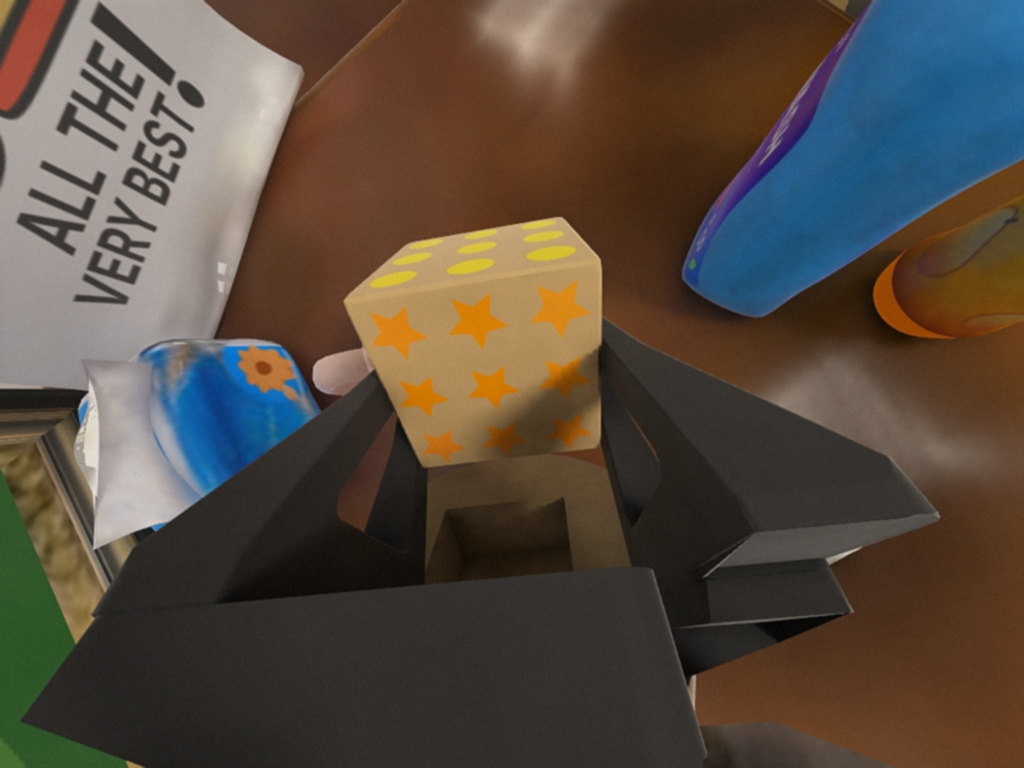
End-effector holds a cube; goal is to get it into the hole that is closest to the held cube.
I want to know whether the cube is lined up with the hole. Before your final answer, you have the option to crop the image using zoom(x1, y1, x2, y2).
zoom(240, 160, 790, 710)
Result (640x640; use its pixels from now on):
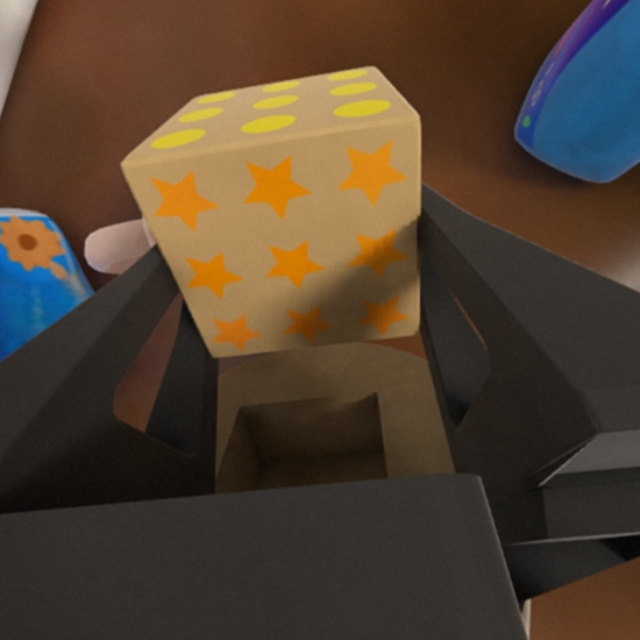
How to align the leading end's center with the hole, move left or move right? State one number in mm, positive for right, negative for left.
-18.4
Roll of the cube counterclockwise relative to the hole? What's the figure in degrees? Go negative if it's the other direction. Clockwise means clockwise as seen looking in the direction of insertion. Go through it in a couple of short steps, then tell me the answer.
Across its leading end, its midline runs from (229, 293) to (399, 271)
Matched to the hole, that would run from (230, 291) to (400, 273)
So it's rolled about 2° counterclockwise
So: 2
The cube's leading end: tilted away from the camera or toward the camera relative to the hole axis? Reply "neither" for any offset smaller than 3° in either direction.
Away
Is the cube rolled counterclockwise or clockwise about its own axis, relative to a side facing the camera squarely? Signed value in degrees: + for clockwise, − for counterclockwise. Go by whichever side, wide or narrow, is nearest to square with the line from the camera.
7
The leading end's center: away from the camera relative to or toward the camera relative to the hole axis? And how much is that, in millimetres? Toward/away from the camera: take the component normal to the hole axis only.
14.9 mm away
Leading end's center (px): (313, 283)
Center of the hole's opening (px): (299, 461)
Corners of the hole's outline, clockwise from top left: (239, 406), (377, 391), (396, 551), (187, 562)
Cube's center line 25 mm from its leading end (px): (298, 213)
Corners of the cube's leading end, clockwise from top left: (242, 247), (385, 227), (420, 337), (211, 361)
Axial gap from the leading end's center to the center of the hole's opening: 54.3 mm
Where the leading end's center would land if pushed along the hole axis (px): (341, 412)
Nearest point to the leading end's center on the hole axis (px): (257, 321)
